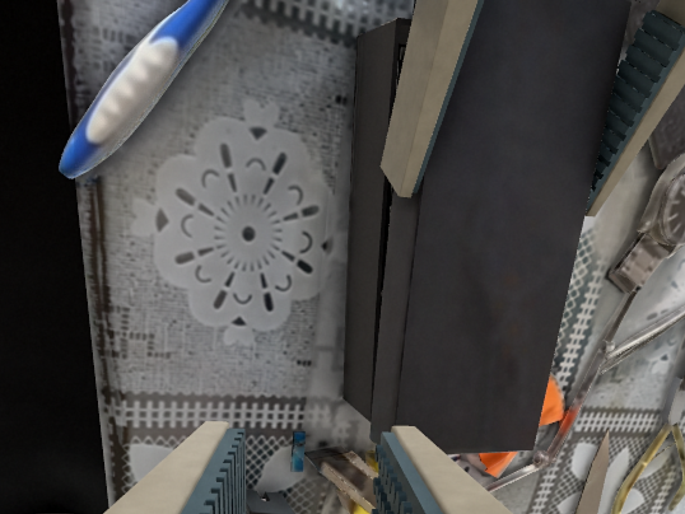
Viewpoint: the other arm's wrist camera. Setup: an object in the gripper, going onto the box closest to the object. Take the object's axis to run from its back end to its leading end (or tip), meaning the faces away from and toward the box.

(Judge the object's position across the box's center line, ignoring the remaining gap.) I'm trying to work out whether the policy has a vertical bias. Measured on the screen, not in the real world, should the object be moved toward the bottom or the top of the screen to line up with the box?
Bottom
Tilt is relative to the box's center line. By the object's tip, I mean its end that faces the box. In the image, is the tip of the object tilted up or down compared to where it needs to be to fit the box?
down
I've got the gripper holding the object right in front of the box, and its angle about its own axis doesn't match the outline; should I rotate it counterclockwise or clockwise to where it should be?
Rotate it 5° counterclockwise.
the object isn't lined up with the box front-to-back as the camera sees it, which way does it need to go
back, away from the camera
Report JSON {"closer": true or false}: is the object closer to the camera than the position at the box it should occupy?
{"closer": true}
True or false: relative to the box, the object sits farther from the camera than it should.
False
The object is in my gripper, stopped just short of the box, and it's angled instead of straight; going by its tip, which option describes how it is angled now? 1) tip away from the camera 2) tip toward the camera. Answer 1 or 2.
1
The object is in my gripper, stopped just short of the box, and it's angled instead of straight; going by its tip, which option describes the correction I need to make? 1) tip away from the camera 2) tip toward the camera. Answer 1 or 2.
2
